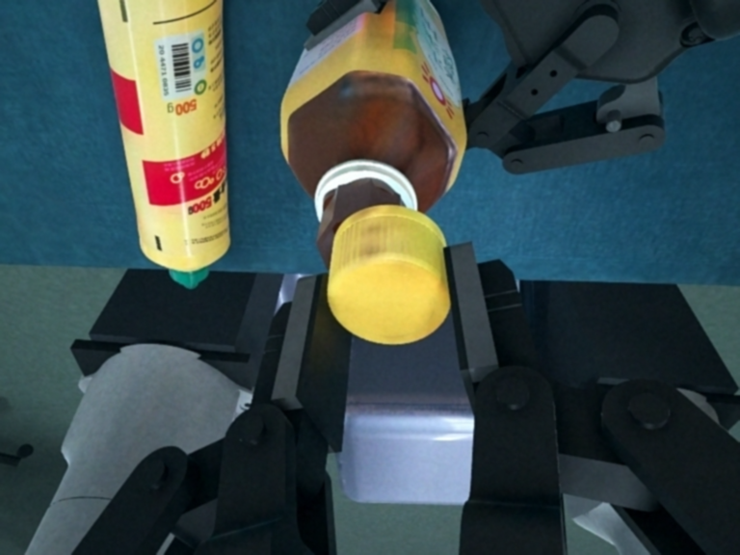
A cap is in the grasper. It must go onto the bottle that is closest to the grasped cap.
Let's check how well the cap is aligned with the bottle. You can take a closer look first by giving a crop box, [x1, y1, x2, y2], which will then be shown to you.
[250, 130, 490, 370]
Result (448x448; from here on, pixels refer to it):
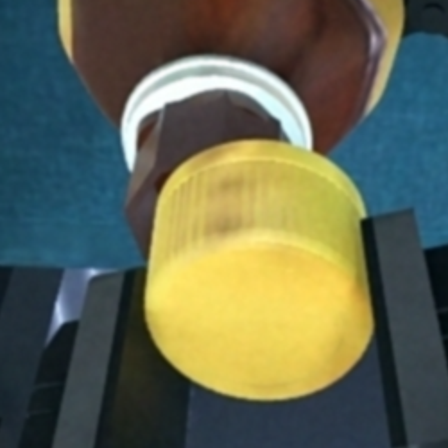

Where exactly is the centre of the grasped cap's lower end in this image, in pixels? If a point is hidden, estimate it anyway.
(258, 228)

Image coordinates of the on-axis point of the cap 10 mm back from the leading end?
(257, 277)

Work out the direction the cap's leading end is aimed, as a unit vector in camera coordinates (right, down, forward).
[0.04, -0.68, 0.74]

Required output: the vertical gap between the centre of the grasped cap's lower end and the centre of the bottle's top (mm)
3.2

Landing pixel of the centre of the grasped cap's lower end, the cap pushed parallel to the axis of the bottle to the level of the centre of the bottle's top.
(258, 214)

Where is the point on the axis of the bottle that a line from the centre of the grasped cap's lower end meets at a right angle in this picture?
(207, 237)

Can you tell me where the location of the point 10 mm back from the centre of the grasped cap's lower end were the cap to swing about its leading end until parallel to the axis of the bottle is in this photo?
(257, 277)

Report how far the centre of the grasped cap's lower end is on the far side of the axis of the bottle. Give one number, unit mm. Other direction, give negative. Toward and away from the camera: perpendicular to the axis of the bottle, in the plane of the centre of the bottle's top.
-2.1

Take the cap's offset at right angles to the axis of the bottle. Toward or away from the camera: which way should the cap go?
Away from the camera

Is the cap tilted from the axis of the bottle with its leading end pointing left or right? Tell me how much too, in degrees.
0°
